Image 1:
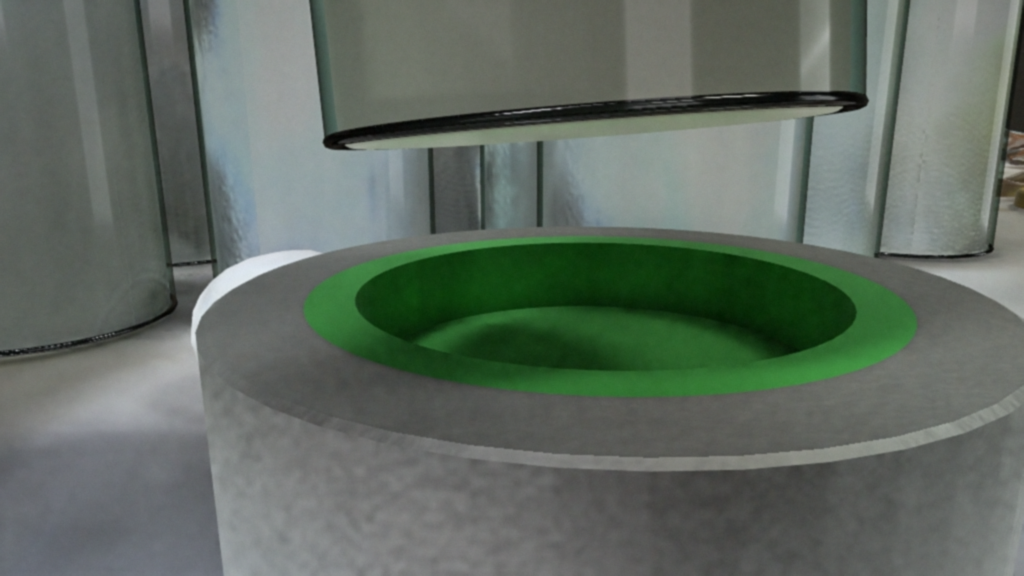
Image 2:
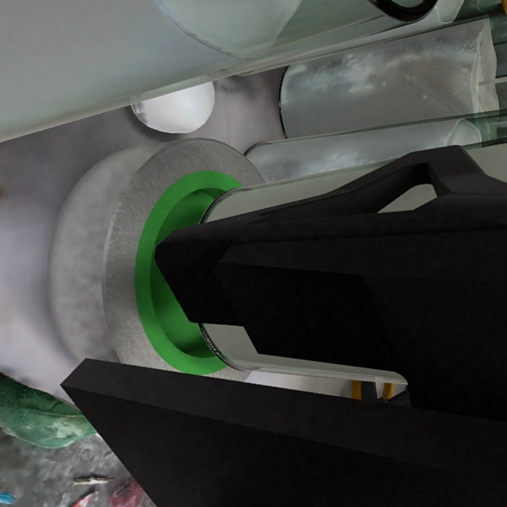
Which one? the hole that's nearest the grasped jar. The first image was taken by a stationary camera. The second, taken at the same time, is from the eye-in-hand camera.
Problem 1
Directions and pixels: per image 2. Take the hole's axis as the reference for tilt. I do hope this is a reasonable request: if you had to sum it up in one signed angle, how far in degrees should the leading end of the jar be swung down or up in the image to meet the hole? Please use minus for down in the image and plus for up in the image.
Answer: +6°
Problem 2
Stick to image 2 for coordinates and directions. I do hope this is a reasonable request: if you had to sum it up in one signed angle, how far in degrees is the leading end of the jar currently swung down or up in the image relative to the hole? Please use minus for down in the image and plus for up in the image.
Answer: -6°
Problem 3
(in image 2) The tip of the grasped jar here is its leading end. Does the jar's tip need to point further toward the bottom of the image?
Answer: No
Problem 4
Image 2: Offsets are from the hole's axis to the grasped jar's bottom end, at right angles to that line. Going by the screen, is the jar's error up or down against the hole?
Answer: The error is down on the screen.
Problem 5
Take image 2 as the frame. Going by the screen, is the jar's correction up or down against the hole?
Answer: The correction is up on the screen.
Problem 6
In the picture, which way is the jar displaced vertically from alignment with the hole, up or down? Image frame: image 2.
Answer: Down
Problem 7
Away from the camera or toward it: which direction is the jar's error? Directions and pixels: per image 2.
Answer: Toward the camera.
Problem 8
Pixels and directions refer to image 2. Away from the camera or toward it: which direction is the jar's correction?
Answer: Away from the camera.
